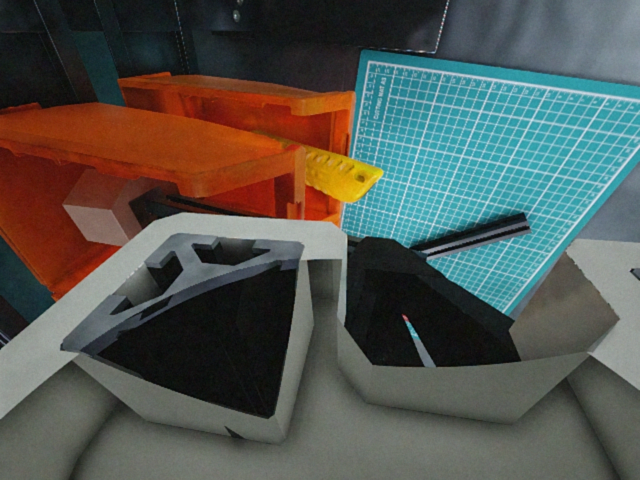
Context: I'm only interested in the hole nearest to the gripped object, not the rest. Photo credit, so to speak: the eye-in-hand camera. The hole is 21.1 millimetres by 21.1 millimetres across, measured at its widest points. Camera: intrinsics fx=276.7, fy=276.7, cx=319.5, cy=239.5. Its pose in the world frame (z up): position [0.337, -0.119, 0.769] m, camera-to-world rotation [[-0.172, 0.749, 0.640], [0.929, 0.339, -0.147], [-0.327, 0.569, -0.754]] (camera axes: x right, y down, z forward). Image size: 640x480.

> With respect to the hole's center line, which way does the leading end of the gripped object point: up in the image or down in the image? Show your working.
Leading end at [163, 213]
10 mm back along its center line: [176, 217]
If it were straight, that would be at [177, 215]
The difference has a component of 2.2 px down in the image
At about 1.81 px/mm, that's 2.2 / 1.81 = 1.2 mm
Its rear end leans asin(1.2 / 10) = 7° that way, so its leading end points up in the image
So: Up
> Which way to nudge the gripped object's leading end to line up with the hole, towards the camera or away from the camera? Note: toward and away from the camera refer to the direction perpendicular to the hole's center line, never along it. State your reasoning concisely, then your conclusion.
Leading end at [163, 213], hole at [153, 210]
Gap along the axis ≈ 3.4 mm
Pushed straight in, it lands at [158, 213]
Its miss has a component of 5.9 px away from the camera
Scale that way ≈ 1.59 px/mm
Offset = 5.9 / 1.59 = 3.7 mm
So: Towards
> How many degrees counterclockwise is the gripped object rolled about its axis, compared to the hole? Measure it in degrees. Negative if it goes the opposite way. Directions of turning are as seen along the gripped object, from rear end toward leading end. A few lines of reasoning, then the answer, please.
Across its leading end, its midline runs from [161, 196] to [165, 230]
Matched to the hole, that would run from [157, 197] to [169, 228]
So it's rolled about 16° clockwise
So: -16
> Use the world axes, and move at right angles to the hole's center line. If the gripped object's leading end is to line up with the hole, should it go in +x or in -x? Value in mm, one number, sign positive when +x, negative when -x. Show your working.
Move down in the image ≈ -1.0 mm, along [0.79, 0.23, 0.57]
Move away from the camera ≈ -3.7 mm, along [0.55, 0.16, -0.82]
x: -1.0 × 0.79 + -3.7 × 0.55 = -2.8 mm
So: -2.8
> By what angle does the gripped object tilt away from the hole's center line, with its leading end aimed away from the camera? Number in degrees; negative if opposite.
1
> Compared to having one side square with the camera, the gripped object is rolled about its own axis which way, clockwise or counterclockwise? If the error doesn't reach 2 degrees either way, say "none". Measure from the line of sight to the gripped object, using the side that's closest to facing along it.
Counterclockwise
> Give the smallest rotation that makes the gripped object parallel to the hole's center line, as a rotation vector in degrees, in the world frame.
[-4, -1, 5]
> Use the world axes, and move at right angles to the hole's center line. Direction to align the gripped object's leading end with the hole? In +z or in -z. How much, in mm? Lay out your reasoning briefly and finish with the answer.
Move down in the image ≈ -1.0 mm, along [0.79, 0.23, 0.57]
Move away from the camera ≈ -3.7 mm, along [0.55, 0.16, -0.82]
z: -1.0 × 0.57 + -3.7 × -0.82 = 2.5 mm
So: +z, 2.5 mm
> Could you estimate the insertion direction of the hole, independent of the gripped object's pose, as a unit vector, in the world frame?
[0.28, -0.96, 0.00]
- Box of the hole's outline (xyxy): [127, 185, 174, 236]
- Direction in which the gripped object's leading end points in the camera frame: [-0.92, -0.23, 0.33]
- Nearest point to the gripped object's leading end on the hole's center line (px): [157, 211]
